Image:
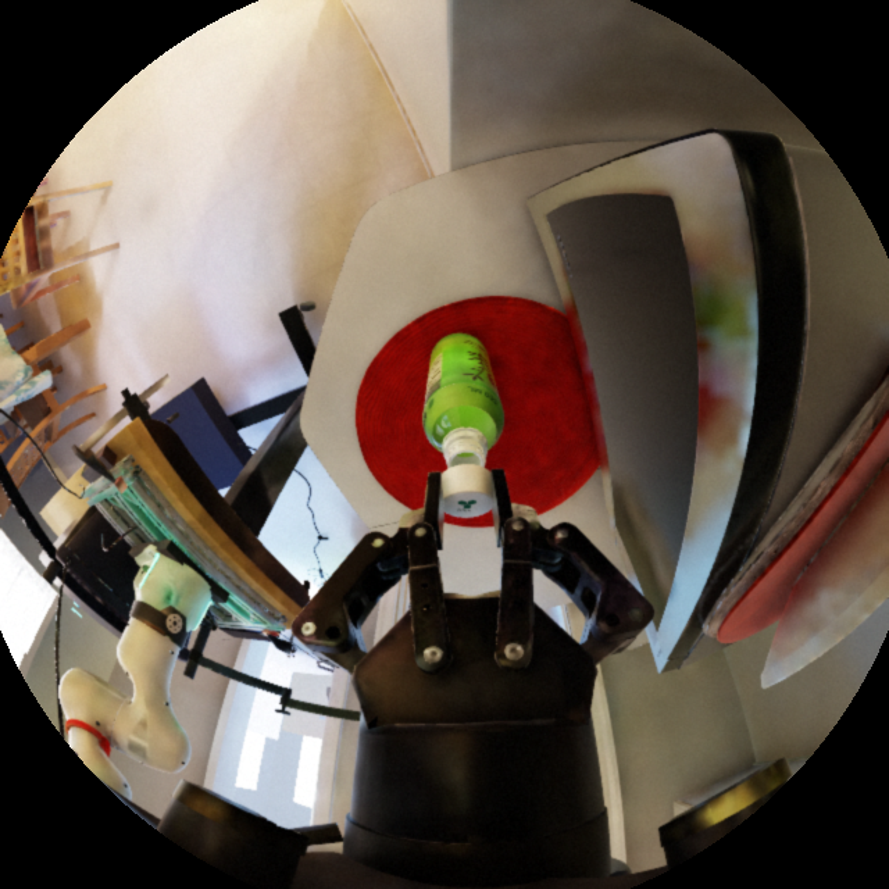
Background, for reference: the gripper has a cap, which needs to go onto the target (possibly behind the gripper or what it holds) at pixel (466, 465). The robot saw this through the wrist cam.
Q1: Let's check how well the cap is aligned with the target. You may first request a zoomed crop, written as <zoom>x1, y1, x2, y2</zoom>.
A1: <zoom>390, 360, 560, 530</zoom>
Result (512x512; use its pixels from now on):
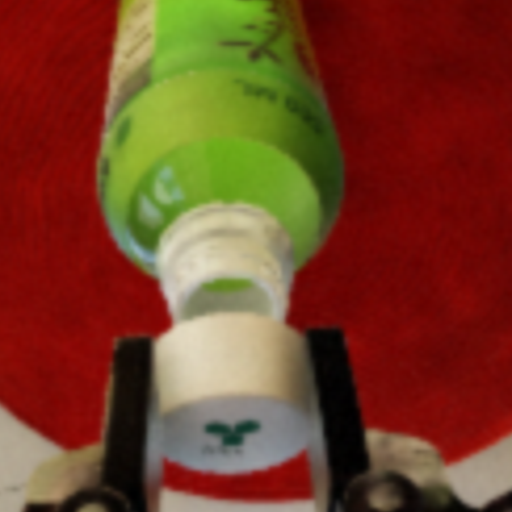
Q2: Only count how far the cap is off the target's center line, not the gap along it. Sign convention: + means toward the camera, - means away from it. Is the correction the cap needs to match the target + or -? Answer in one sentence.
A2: The correction is -.
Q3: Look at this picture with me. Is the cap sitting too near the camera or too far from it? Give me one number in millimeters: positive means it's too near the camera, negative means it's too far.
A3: +15 mm
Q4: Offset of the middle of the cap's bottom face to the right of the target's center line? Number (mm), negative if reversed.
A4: 0
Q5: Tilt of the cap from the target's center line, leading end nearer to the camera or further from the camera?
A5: nearer
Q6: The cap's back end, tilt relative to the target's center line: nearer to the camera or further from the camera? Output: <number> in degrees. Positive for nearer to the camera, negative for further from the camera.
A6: -15.4
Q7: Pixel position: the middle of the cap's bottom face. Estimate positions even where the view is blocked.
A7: [229, 356]
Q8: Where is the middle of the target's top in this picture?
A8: [229, 315]
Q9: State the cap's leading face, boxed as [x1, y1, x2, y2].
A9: [148, 309, 309, 398]
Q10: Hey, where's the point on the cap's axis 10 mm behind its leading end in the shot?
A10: [231, 402]
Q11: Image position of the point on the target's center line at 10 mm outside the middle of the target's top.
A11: [230, 344]
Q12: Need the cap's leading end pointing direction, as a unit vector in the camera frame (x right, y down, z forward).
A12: [0.00, -0.77, 0.64]
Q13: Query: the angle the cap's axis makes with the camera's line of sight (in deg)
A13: 56.3
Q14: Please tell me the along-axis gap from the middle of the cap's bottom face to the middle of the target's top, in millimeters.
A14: 31
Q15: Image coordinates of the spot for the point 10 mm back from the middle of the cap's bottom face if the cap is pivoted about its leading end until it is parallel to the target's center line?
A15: [231, 393]
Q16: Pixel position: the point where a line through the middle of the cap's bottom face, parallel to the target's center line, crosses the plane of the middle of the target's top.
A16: [223, 261]
